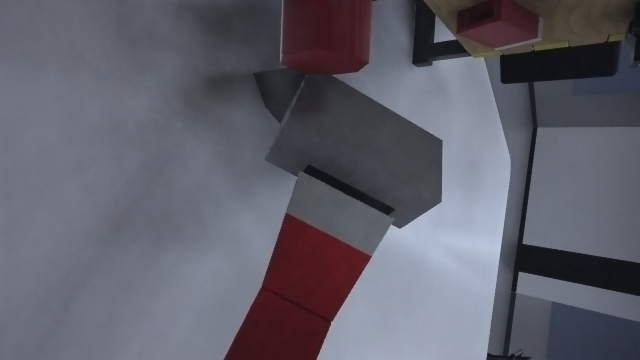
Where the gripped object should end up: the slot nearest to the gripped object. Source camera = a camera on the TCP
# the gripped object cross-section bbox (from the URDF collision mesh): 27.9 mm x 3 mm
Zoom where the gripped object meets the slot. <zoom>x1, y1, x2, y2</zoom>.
<zoom>70, 10, 420, 360</zoom>
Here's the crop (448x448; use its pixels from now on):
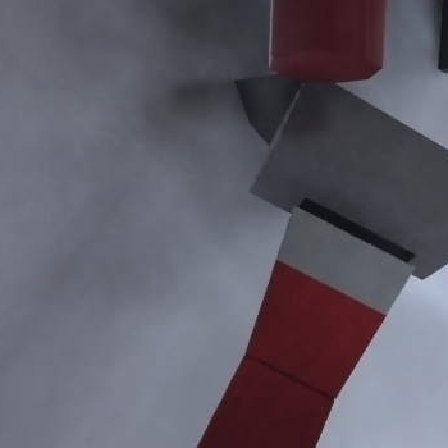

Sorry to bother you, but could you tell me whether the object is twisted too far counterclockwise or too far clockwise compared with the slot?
Counterclockwise

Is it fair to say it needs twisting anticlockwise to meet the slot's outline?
No

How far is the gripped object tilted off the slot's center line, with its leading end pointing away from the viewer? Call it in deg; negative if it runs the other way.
-13.6

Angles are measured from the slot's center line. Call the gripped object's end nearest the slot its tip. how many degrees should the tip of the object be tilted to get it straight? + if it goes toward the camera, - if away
-13.6°

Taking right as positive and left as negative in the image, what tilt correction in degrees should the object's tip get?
-10.6°

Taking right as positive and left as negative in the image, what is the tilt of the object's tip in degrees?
10.6°

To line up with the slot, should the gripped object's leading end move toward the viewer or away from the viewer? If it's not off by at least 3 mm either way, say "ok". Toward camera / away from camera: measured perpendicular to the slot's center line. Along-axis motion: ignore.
away
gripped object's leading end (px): (353, 238)
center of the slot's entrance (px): (357, 232)
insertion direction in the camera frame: [0.23, -0.74, 0.63]
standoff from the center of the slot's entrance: 7 mm
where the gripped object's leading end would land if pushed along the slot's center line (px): (359, 212)
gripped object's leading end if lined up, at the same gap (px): (352, 257)
